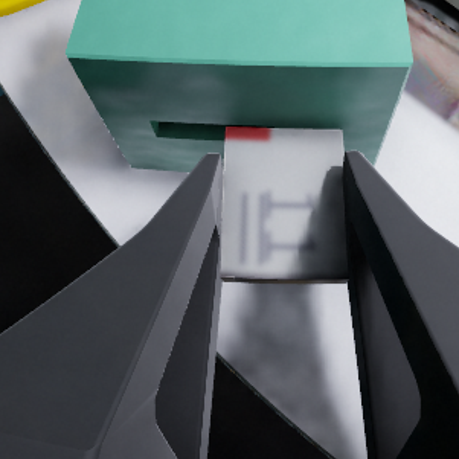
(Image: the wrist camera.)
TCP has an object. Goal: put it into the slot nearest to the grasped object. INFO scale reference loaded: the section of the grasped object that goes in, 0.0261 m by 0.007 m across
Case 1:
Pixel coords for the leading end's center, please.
(283,133)
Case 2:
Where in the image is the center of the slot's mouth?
(213,132)
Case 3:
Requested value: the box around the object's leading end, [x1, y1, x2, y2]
[225, 125, 343, 140]
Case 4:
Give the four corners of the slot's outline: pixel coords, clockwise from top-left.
(149,120), (274,126), (275,142), (156,137)
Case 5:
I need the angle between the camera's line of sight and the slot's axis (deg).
65
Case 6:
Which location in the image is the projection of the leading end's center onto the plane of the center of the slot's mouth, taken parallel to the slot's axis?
(283,131)
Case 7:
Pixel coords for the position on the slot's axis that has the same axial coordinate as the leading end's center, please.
(212,134)
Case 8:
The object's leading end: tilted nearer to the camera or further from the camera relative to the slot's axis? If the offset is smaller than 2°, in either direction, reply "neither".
Nearer
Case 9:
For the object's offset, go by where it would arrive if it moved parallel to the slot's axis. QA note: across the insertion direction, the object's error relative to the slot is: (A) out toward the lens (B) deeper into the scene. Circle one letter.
A
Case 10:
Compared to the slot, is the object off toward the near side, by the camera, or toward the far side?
Toward the near side, 2.8 mm.
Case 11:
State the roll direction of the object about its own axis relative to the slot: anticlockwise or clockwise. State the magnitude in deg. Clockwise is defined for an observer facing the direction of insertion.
1° clockwise
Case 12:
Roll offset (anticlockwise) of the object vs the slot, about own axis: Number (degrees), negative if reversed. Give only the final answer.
-1
